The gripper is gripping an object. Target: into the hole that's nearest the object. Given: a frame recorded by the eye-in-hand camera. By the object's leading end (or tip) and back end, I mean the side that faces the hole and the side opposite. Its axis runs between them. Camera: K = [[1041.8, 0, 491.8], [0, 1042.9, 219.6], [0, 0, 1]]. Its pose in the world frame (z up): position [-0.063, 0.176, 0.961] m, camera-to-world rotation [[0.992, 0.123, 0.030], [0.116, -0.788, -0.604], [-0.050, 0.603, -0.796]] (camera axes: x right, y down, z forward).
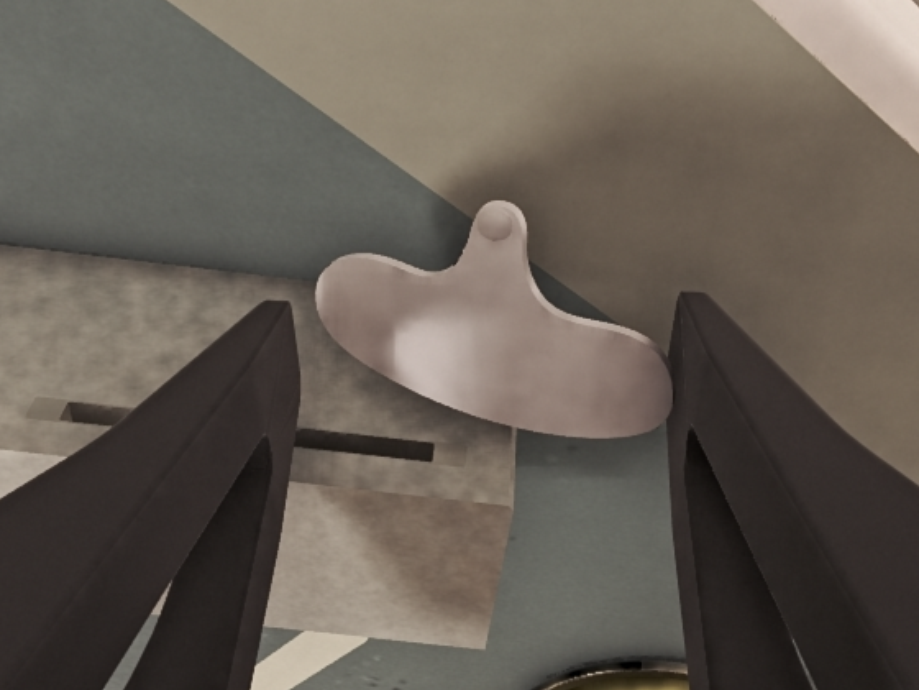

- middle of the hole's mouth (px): (249, 431)
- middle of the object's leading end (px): (475, 413)
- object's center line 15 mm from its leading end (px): (489, 303)
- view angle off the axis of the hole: 40.9°
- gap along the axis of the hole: 8.7 mm
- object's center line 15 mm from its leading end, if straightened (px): (490, 319)
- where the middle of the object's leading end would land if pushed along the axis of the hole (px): (468, 461)
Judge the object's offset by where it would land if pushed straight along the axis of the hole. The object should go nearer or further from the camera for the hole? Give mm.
Further, 3.4 mm.
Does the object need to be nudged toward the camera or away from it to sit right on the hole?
Away from it
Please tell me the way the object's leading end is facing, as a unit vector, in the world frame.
[0.01, -0.98, 0.20]
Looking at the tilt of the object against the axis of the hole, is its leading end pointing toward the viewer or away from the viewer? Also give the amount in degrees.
11.5° toward
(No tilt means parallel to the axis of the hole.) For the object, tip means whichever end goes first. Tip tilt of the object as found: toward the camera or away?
As found, the tip is tilted 11.5° toward the camera.
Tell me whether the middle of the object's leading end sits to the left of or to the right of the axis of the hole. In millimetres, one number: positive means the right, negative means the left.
26.6
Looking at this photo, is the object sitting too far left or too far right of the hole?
It's sitting too far right.
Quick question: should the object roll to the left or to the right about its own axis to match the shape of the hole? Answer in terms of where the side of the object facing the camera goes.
right
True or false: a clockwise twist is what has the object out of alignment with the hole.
True
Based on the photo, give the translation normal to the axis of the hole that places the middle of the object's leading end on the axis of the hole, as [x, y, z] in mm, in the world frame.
[-26.9, 0.0, -0.6]
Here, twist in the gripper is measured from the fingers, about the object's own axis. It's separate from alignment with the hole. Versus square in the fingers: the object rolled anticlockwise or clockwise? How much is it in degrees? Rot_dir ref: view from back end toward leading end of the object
19.5° clockwise
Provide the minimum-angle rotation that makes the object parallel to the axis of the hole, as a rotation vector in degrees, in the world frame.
[11, 0, -1]
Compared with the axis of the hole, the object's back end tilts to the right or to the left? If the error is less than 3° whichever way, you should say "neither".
neither
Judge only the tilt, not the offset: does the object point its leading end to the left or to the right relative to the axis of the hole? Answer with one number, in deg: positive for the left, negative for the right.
0.4
